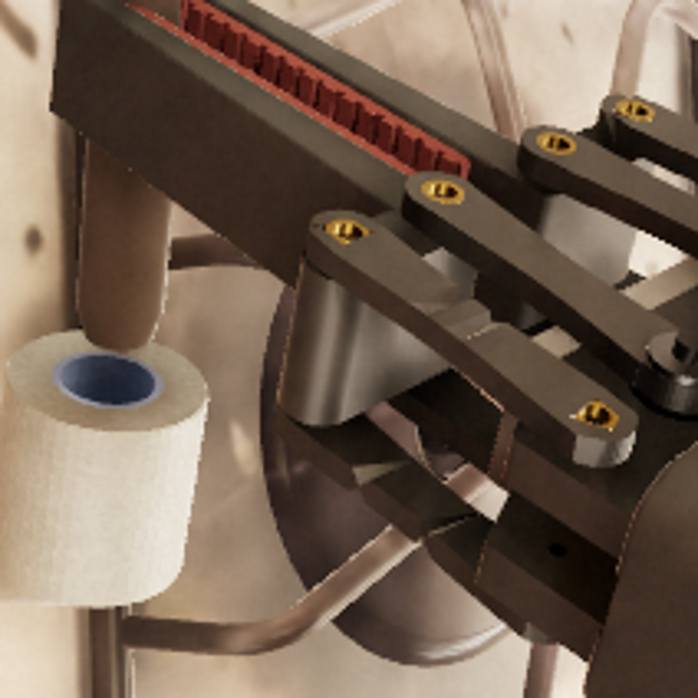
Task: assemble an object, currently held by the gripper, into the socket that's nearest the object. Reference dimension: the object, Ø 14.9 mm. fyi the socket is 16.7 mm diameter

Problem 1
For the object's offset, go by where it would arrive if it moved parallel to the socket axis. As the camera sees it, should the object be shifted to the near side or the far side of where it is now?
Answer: the far side

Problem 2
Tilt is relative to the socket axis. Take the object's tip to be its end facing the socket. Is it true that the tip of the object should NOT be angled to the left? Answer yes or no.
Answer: no

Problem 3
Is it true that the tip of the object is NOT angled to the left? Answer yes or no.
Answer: yes
